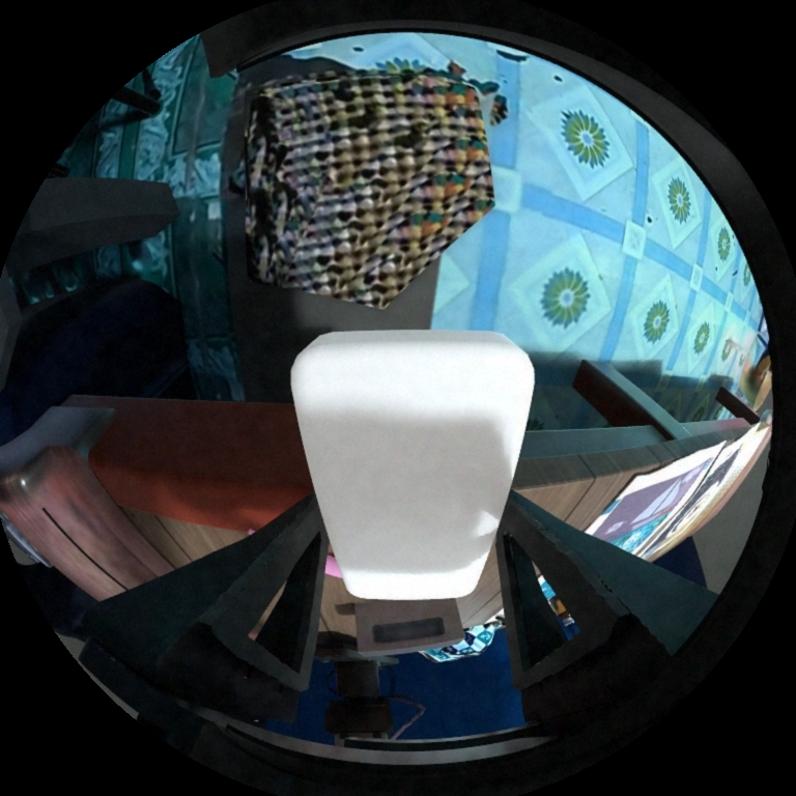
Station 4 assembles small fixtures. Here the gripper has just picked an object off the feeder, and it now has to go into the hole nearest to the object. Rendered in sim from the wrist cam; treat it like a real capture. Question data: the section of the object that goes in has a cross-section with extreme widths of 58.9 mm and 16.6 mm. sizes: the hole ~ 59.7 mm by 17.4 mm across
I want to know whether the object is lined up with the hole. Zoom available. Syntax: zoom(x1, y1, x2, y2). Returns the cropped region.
zoom(200, 290, 650, 740)
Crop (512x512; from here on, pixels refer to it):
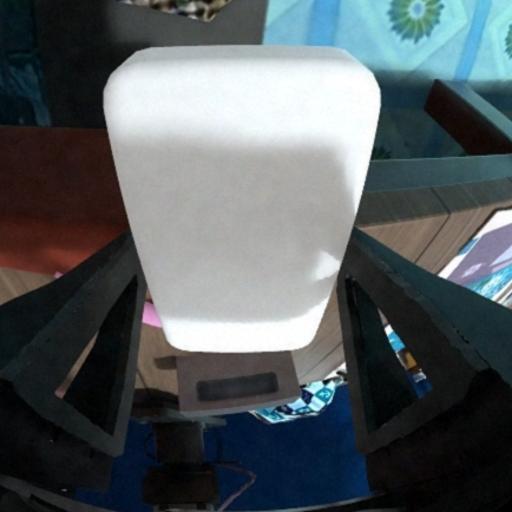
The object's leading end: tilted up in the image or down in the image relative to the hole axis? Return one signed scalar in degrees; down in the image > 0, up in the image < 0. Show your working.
Leading end at (240, 337)
50 mm back along its center line: (242, 270)
If it were straight, that would be at (242, 283)
The difference has a component of 13.0 px up in the image
At about 2.72 px/mm, that's 13.0 / 2.72 = 4.8 mm
Its rear end leans asin(4.8 / 50) = 6° that way, so its leading end points down in the image
Final answer: 6
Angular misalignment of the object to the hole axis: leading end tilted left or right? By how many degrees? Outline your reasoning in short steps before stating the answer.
Leading end at (240, 337)
50 mm back along its center line: (242, 270)
If it were straight, that would be at (242, 283)
The difference has a component of 0.5 px right
At about 3.27 px/mm, that's 0.5 / 3.27 = 0.2 mm
Its rear end leans asin(0.2 / 50) = 0° that way
Final answer: 0 deg
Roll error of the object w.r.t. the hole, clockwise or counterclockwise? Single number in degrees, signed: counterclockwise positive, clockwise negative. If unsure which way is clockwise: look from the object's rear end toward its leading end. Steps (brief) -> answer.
Across its leading end, its midline runs from (181, 336) to (298, 335)
Matched to the hole, that would run from (180, 343) to (297, 328)
So it's rolled about 8° clockwise
Final answer: -8
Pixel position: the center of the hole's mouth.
(237, 387)
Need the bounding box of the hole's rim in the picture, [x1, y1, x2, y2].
[195, 371, 279, 402]
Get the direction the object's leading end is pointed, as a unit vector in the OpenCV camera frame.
[0.02, 0.89, 0.45]
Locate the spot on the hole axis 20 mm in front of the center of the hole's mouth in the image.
(237, 382)
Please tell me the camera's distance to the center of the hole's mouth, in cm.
26.4 cm
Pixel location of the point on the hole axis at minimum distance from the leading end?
(239, 336)
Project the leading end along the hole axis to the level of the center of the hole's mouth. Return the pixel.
(237, 388)
